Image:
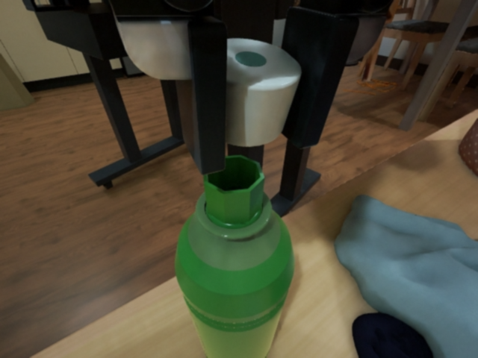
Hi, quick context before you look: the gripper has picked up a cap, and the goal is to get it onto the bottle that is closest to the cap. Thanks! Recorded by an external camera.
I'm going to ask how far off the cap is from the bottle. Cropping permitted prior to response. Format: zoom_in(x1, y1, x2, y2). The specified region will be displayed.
zoom_in(150, 20, 380, 250)
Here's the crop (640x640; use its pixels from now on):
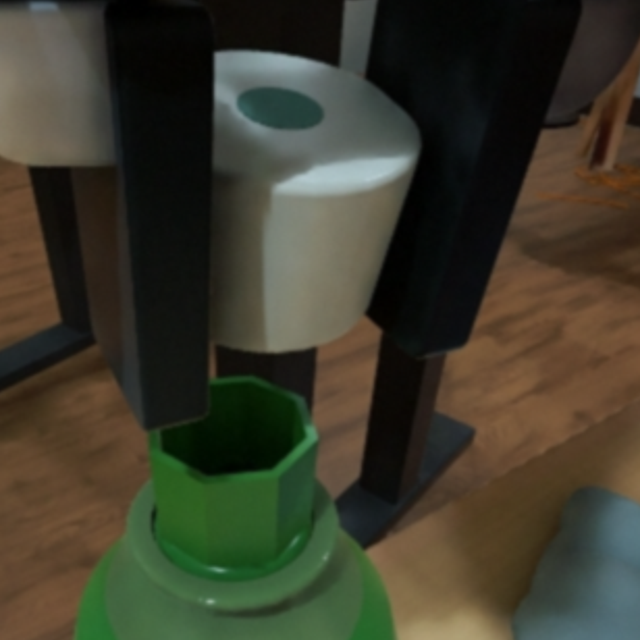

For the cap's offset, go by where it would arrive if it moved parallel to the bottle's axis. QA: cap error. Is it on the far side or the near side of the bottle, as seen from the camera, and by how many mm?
Far side, 6.4 mm

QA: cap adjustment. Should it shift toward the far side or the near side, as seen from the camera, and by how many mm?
Near side, 6.4 mm

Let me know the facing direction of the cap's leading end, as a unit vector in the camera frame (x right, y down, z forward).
[-0.12, 0.62, 0.78]

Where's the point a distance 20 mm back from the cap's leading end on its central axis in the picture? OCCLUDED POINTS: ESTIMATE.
(279, 114)

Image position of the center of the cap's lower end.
(255, 274)

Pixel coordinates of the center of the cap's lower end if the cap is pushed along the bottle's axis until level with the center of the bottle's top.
(254, 397)

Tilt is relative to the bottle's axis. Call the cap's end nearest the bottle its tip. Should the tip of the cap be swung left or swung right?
It should be swung right.

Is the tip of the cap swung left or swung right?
It's swung left.

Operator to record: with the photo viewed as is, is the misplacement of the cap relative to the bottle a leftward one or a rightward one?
Rightward

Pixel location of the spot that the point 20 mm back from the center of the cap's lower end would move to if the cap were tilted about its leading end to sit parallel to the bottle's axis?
(256, 99)

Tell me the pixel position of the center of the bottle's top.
(230, 424)

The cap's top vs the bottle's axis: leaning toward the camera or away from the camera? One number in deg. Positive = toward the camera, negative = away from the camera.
+11

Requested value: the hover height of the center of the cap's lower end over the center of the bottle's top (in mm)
19.5 mm

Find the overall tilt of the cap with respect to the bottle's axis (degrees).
13°
